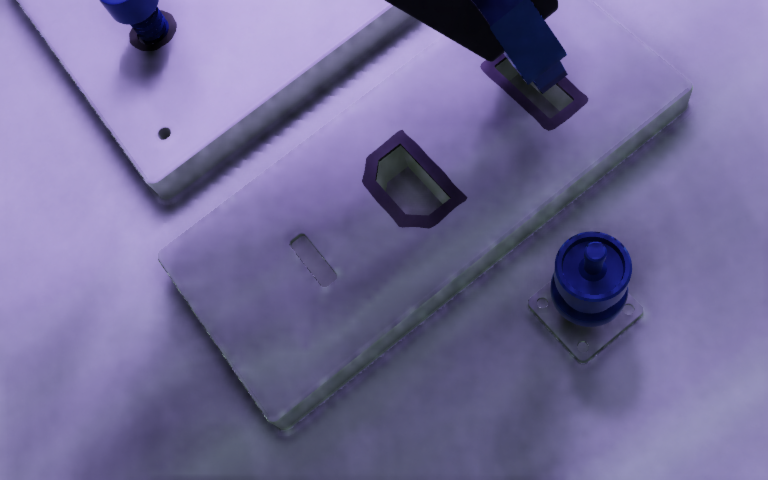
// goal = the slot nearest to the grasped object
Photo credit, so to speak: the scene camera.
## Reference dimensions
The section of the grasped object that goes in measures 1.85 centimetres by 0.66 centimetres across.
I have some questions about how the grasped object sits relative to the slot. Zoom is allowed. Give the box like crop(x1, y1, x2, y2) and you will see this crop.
crop(420, 0, 600, 180)
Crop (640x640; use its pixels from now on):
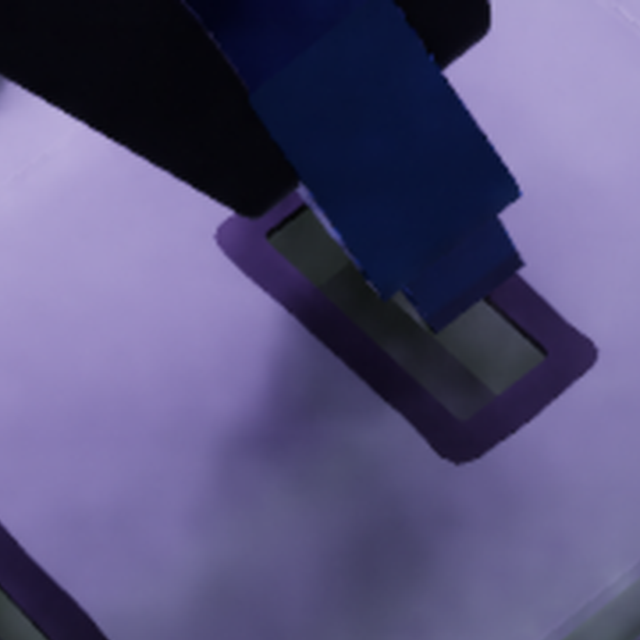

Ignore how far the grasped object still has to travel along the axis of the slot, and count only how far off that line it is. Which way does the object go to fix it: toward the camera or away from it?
Toward the camera, 0.9 mm.

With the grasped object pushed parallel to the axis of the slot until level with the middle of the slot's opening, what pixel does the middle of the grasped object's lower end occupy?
(397, 281)

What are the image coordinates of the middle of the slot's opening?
(403, 293)

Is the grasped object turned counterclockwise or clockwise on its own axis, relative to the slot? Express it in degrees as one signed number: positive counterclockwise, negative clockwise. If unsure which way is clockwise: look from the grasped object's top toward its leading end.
-9

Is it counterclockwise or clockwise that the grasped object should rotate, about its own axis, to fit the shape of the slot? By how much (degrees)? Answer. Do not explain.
counterclockwise, 9°

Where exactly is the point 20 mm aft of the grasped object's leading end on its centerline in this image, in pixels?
(299, 37)

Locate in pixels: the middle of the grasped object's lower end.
(396, 195)

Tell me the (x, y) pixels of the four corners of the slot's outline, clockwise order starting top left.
(259, 236), (347, 168), (553, 353), (462, 425)

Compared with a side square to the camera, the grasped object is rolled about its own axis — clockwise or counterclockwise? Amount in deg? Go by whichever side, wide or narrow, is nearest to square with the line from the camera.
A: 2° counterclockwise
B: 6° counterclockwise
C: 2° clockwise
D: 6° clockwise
B

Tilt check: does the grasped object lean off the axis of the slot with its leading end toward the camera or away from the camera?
away

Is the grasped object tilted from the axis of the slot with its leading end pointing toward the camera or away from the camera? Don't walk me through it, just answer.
away

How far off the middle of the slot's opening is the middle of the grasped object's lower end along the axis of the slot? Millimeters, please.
9.5 mm

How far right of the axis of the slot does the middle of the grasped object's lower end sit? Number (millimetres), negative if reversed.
-0.3

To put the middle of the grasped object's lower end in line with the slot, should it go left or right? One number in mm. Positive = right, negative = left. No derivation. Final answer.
0.3
